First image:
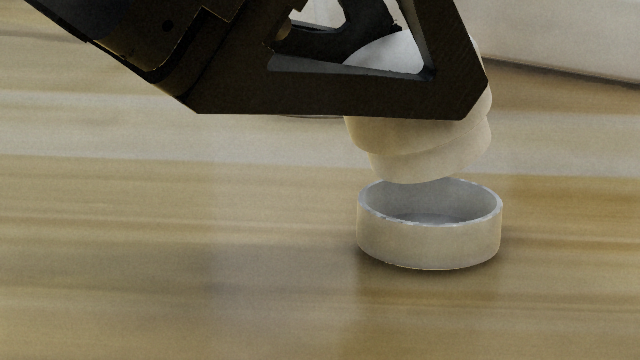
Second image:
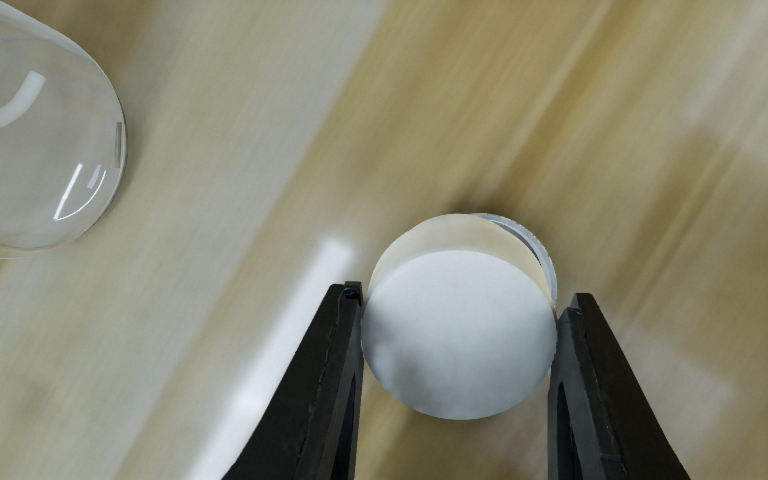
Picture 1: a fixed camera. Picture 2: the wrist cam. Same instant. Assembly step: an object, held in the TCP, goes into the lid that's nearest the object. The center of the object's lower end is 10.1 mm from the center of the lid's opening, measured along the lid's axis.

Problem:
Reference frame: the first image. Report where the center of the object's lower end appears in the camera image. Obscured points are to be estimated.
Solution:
(430, 149)
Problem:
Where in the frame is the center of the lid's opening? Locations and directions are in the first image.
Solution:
(430, 199)
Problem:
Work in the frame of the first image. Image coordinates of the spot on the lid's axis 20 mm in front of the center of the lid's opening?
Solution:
(434, 117)
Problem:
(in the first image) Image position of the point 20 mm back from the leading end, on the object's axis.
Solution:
(408, 75)
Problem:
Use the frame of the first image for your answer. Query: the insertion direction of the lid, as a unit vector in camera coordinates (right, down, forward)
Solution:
[-0.03, 0.94, 0.34]
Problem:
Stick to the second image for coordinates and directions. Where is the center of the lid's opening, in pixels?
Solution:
(479, 289)
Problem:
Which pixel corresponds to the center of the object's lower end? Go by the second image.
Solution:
(457, 280)
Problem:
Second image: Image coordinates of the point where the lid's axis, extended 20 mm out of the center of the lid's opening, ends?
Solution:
(485, 300)
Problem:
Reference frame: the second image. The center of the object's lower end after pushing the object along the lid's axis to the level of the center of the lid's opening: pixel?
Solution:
(456, 276)
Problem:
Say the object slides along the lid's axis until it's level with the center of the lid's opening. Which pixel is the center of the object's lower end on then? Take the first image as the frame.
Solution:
(428, 190)
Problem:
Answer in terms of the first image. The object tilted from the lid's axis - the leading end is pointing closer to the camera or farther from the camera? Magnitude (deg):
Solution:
farther, 10 degrees
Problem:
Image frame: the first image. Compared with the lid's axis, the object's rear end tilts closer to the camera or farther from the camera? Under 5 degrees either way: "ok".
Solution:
closer
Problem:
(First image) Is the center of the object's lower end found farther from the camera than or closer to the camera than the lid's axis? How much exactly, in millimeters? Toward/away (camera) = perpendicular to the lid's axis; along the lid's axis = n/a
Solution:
farther, 6 mm
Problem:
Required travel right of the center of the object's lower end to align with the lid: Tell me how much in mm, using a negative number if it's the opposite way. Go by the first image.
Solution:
0
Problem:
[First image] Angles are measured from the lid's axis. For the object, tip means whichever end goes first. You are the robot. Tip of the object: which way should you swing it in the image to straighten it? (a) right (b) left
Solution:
b
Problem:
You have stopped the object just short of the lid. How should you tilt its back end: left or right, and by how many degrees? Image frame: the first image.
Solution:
Right, 17°
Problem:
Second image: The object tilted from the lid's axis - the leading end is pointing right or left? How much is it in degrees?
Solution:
right, 1 degree
